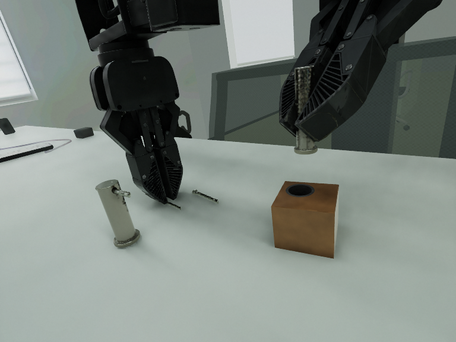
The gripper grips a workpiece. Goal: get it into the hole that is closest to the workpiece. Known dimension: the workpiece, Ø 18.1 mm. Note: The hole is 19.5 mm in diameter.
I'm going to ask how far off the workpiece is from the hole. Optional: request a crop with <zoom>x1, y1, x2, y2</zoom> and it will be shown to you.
<zoom>190, 40, 390, 240</zoom>
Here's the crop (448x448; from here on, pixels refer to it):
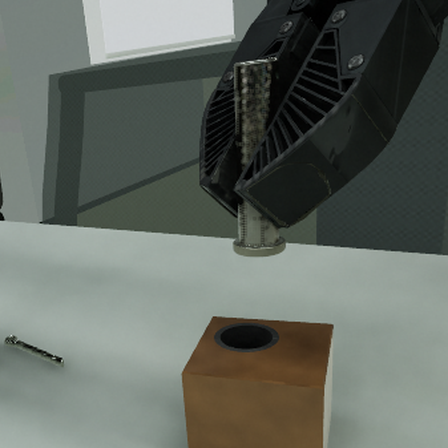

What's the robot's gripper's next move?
Tilt the workpiece's top 2.1° toward the viewer, pivoting on its lower end. Shift the workpiece 6 mm to the left. Then guide it straight in.

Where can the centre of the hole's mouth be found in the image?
(246, 336)

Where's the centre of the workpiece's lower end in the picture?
(259, 250)

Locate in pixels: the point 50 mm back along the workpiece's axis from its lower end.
(256, 104)

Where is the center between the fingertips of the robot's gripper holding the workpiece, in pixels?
(241, 207)

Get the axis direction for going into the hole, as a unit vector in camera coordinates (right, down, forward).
[0.14, 0.91, 0.38]

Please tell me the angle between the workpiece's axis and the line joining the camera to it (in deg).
72.6°

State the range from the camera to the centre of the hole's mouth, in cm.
22.4 cm

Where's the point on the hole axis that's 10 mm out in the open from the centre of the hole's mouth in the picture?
(245, 313)

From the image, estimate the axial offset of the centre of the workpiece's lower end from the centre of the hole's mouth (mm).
35 mm

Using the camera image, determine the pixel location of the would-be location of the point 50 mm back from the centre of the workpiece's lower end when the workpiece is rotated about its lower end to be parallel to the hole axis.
(255, 105)

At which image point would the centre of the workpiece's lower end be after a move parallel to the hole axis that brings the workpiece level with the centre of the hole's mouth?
(261, 336)
